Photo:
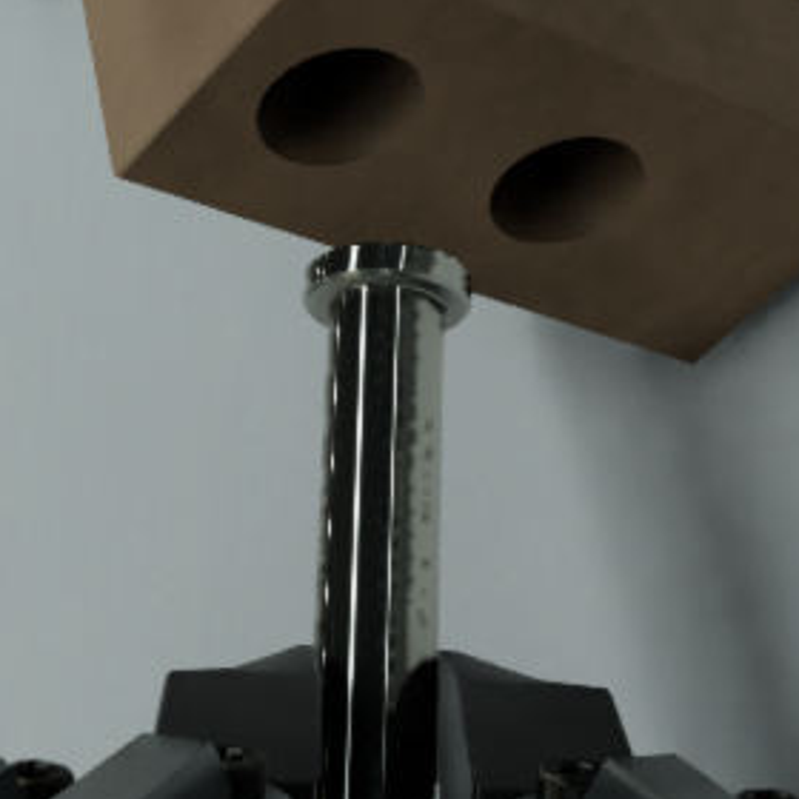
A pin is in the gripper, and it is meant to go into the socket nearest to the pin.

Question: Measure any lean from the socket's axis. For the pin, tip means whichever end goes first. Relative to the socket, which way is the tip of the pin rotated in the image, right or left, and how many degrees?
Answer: Right, 15 degrees
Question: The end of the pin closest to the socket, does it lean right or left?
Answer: It leans right.
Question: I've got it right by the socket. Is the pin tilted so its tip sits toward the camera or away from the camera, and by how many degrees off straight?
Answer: Tip toward the camera, 11°
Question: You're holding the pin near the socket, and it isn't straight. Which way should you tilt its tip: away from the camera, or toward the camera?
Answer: away
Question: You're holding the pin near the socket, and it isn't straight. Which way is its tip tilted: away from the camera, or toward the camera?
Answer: toward
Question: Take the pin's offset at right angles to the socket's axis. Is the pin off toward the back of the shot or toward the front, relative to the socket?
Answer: Toward the back
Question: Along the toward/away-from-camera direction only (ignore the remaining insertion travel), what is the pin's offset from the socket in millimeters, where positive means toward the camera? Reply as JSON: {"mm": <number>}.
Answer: {"mm": -5.2}
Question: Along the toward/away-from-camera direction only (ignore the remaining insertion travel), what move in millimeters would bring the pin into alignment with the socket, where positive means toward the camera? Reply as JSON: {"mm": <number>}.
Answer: {"mm": 5.2}
